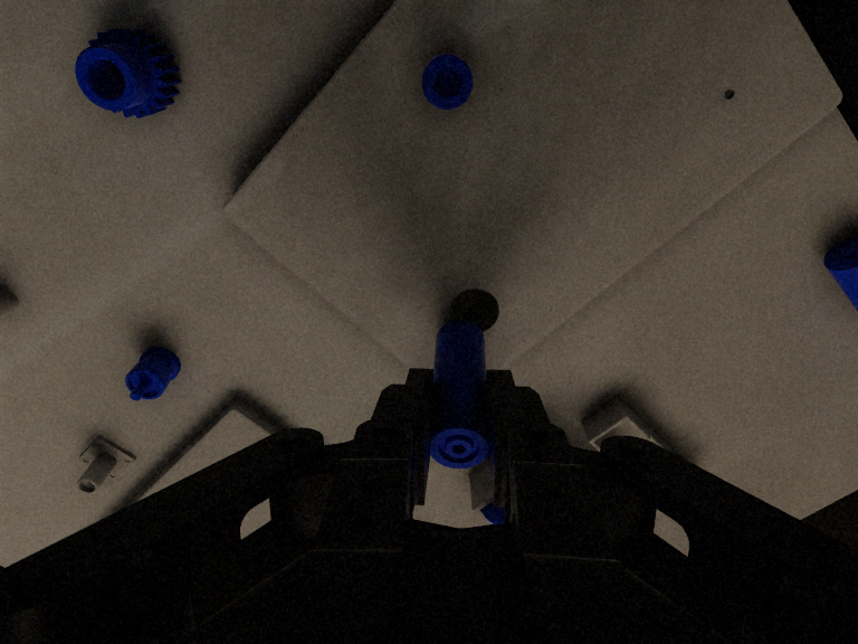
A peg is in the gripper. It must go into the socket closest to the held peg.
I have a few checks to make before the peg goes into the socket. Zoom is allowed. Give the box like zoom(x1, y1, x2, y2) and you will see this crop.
zoom(330, 200, 610, 480)
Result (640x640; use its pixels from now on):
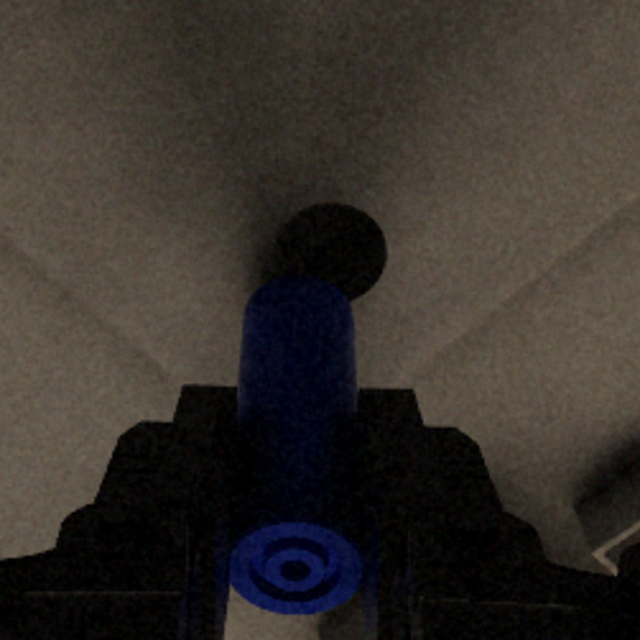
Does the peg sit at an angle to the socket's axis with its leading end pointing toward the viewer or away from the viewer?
Toward
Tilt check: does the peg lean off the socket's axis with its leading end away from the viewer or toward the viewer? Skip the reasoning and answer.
Toward
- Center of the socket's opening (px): (329, 255)
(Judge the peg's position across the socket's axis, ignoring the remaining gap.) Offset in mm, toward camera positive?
-7 mm
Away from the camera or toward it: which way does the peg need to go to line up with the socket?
toward
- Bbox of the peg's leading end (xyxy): [243, 273, 353, 362]
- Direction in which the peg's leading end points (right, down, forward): [0.05, -0.56, 0.82]
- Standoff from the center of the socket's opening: 5 mm
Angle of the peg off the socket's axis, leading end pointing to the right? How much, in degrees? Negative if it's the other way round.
3.7
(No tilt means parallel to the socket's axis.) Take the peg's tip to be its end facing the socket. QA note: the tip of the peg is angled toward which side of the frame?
Right
